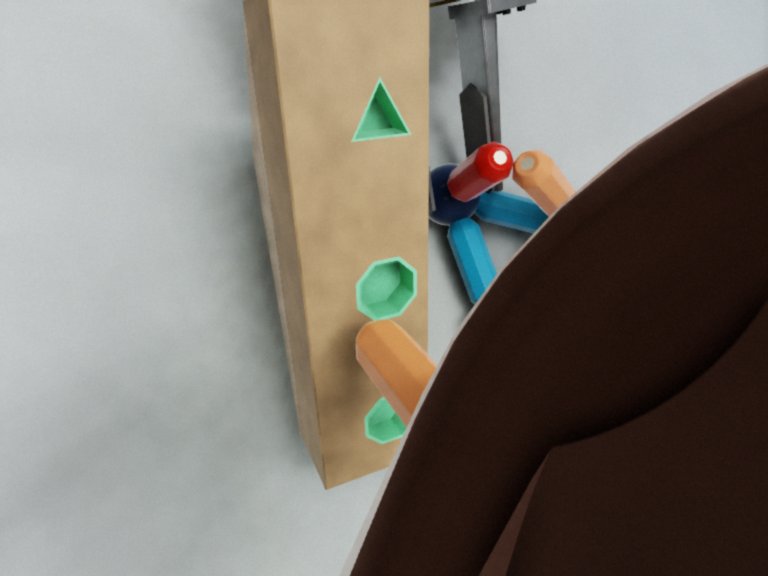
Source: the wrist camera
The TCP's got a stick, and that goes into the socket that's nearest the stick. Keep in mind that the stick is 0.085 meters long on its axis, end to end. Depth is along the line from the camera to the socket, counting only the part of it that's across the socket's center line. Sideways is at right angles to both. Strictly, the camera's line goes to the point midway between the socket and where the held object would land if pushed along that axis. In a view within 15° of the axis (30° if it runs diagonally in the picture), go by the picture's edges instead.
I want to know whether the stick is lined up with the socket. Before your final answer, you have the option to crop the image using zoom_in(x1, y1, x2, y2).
zoom_in(260, 240, 470, 450)
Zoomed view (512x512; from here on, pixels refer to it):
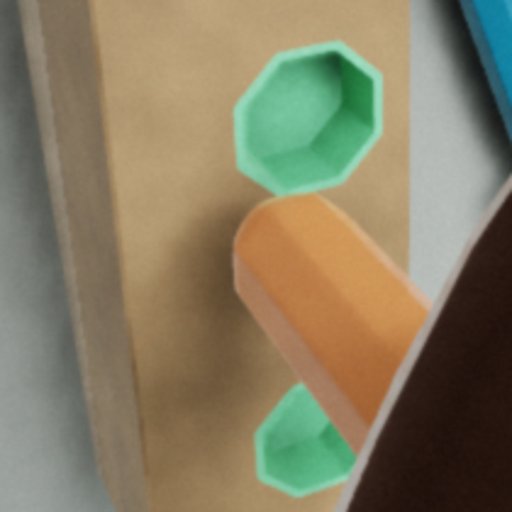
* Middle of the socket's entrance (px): (310, 121)
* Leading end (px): (274, 231)
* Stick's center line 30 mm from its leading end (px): (374, 350)
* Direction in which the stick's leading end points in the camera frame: [-0.42, -0.40, 0.82]
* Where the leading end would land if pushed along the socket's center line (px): (234, 183)
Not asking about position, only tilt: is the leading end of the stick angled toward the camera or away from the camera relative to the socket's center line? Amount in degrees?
0°
